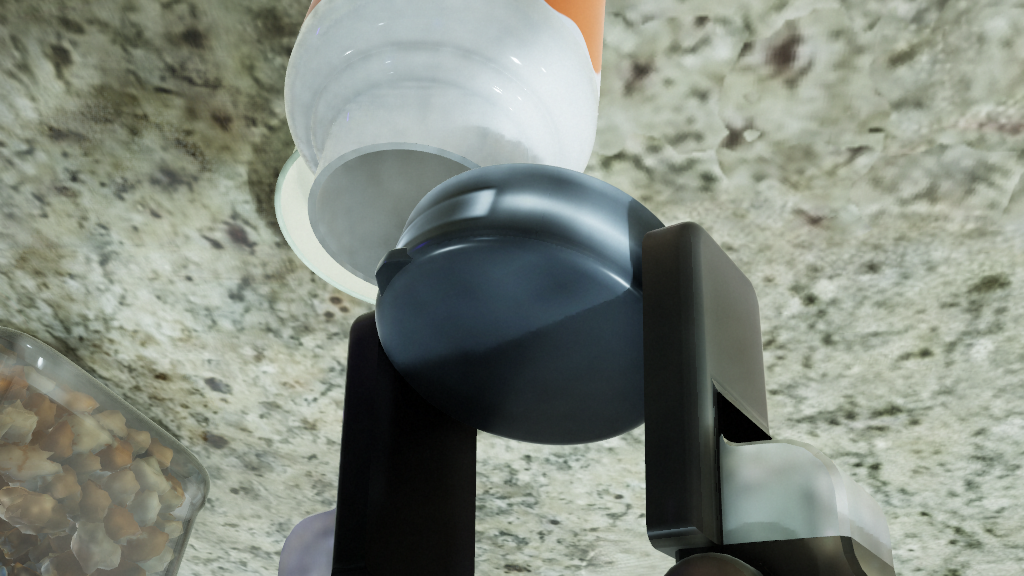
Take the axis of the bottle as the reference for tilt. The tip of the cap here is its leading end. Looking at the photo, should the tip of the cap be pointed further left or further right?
It should be pointed further left.

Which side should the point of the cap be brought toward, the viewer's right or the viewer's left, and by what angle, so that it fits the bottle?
The viewer's left, 7°

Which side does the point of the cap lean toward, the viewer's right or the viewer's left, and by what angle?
The viewer's right, 7°

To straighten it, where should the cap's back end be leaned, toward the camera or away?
It should be leaned away from the camera.

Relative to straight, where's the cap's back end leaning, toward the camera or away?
It's leaning toward the camera.

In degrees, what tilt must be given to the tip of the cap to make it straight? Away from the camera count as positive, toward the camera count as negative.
-2°

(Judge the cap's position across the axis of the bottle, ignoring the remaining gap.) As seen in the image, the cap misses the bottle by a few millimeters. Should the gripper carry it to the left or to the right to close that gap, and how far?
To the left, 19.0 mm

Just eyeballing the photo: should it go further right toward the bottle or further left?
It should go further left.

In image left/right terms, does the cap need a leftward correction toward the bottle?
Yes

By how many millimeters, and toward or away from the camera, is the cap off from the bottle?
3.5 mm toward the camera.
